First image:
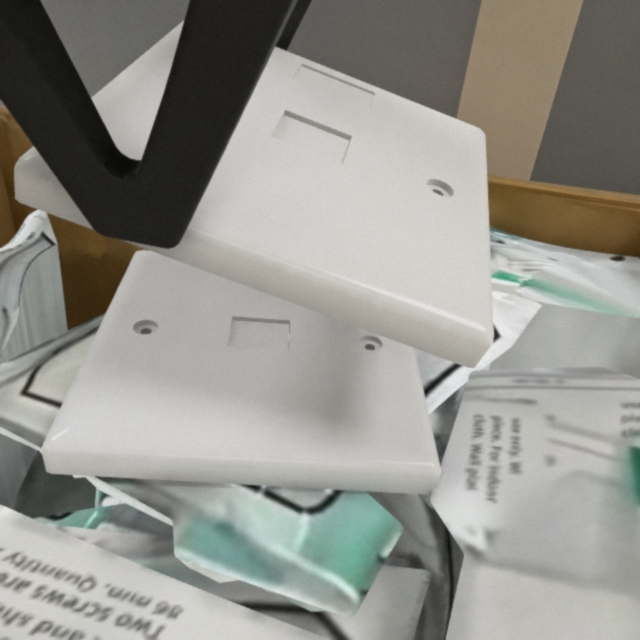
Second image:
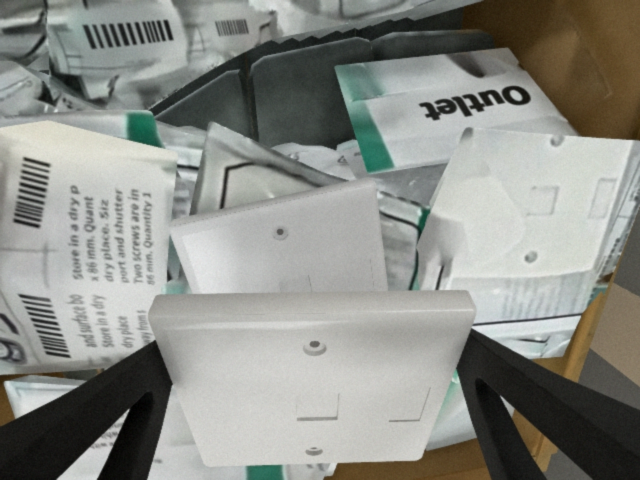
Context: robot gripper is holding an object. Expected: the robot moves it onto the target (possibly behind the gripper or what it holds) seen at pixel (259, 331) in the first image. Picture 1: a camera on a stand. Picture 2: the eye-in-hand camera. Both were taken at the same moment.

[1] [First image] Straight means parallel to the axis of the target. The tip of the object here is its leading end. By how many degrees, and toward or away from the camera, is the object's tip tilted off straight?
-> 10 degrees, away from the camera.
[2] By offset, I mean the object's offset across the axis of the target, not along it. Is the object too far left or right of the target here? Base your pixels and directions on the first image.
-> right
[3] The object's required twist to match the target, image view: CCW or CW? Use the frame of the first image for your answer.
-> CCW
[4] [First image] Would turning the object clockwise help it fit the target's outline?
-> No.
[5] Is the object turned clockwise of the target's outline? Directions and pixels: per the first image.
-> Yes.
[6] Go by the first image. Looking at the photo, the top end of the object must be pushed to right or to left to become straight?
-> left
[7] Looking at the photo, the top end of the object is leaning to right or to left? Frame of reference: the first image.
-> right
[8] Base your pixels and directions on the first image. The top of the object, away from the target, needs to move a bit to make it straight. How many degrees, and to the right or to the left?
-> 12° to the left
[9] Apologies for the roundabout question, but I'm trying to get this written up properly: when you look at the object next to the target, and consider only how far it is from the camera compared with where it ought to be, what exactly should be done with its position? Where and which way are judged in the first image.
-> Move it farther from the camera
